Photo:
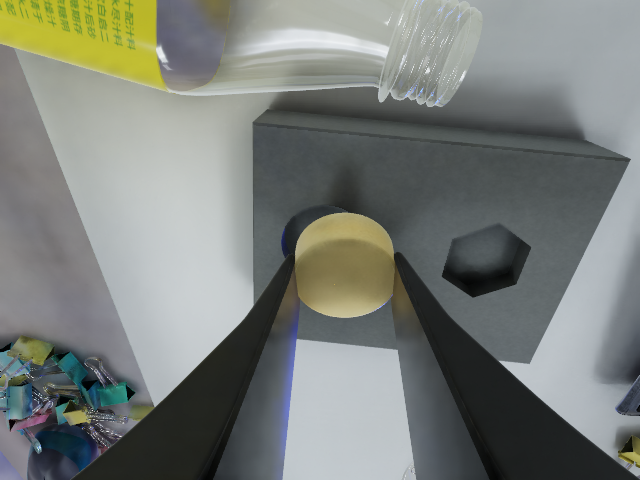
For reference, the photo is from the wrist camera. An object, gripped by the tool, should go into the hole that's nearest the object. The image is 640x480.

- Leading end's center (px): (344,253)
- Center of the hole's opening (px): (324,245)
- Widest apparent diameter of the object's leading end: 97 px
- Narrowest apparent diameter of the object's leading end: 77 px
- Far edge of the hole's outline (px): (323,282)
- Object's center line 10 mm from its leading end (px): (344,273)
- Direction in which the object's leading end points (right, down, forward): [0.04, -0.58, 0.82]
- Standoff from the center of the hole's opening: 16.7 mm
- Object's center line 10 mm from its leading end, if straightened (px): (343,270)
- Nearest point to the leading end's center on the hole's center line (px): (322,269)
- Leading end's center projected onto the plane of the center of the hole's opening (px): (344,230)

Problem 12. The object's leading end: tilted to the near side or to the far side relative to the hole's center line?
Near side

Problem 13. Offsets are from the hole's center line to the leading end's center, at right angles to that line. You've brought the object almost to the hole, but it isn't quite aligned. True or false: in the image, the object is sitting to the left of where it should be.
False

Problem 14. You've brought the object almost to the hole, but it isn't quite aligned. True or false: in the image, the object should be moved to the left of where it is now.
True

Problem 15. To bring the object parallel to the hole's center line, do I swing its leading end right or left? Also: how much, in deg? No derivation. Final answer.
1.5° right

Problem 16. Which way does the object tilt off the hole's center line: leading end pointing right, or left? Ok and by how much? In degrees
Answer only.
1.5° left

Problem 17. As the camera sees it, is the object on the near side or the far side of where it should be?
the near side

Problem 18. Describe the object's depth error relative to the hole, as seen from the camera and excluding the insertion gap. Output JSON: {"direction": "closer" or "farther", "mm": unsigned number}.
{"direction": "closer", "mm": 6.8}
